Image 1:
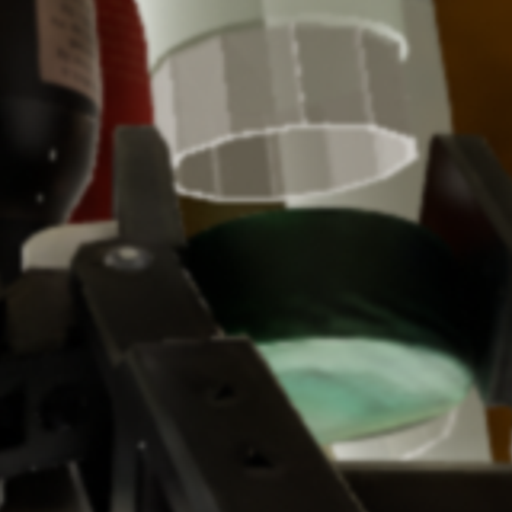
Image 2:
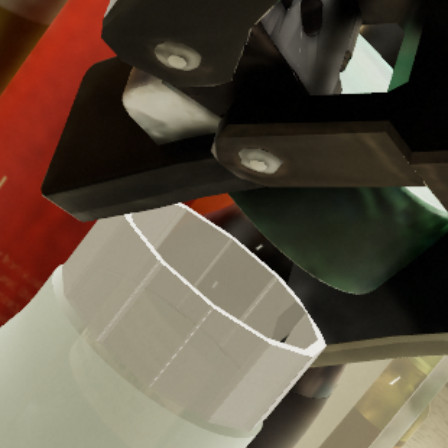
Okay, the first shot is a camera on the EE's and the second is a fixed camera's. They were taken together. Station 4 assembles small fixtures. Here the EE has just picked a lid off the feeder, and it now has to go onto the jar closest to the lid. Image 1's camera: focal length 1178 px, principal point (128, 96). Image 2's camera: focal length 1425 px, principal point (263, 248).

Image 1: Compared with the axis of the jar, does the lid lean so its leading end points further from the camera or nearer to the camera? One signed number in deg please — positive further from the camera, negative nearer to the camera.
14
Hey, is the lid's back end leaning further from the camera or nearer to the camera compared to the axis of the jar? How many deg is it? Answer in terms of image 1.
14 deg nearer
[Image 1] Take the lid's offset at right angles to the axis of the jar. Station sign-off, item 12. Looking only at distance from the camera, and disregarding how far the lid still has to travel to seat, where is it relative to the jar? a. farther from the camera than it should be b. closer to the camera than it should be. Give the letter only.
a
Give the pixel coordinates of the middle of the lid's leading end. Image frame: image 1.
(303, 277)
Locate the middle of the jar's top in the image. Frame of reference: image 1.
(288, 165)
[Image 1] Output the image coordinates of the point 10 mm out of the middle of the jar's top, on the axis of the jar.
(296, 235)
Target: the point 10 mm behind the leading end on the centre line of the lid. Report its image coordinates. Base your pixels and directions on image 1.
(310, 345)
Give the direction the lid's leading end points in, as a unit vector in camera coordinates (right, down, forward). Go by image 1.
[-0.01, -0.83, 0.56]
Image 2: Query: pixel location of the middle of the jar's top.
(224, 269)
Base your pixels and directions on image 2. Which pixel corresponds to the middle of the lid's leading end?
(278, 173)
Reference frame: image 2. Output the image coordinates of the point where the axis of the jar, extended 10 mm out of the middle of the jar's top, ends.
(267, 215)
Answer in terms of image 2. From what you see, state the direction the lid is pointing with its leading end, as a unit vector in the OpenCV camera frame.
[-0.71, 0.59, 0.38]
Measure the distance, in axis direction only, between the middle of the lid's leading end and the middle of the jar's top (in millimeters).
15.1
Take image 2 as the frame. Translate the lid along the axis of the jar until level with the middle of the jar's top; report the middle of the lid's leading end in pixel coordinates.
(213, 255)
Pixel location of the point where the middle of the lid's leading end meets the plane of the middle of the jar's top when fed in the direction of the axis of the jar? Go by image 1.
(290, 172)
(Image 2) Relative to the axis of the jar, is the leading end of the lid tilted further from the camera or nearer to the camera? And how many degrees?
9 deg further
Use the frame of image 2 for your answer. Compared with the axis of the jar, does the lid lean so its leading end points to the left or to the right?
left
